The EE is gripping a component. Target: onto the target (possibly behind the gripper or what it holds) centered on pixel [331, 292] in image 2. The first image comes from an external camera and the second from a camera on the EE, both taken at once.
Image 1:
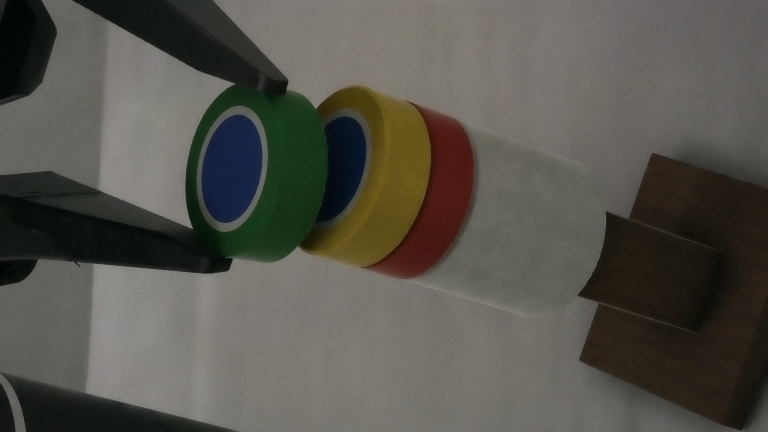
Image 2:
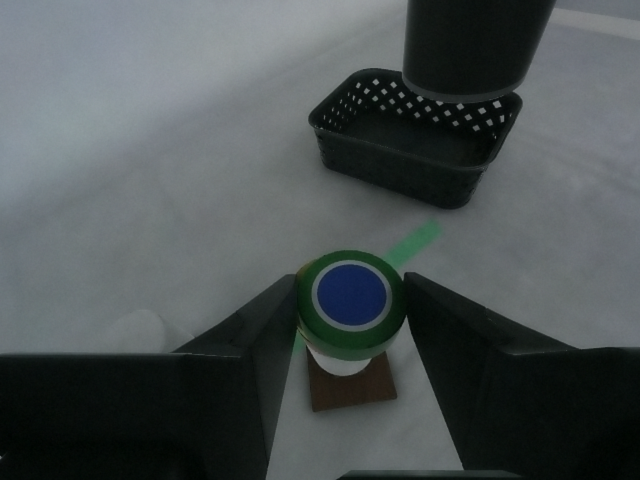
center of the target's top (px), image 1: (333, 168)
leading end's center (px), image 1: (278, 176)
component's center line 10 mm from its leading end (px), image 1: (242, 170)
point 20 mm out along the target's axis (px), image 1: (261, 145)
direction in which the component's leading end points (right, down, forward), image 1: [0.79, 0.13, 0.60]
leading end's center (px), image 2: (349, 309)
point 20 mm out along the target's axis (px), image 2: (326, 270)
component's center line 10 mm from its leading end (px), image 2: (351, 296)
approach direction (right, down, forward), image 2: [0.13, 0.58, 0.80]
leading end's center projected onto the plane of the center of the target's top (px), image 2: (350, 315)
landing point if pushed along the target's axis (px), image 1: (299, 183)
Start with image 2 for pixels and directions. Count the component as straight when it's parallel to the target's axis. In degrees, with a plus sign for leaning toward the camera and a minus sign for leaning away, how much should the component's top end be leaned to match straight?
+3°
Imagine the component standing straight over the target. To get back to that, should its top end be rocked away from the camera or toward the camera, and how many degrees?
Toward the camera, 3 degrees.
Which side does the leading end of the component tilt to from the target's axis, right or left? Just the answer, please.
left
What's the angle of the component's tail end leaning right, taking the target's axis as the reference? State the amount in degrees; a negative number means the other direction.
+7
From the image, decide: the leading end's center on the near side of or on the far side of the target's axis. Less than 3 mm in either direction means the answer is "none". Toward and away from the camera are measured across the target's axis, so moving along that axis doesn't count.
near side
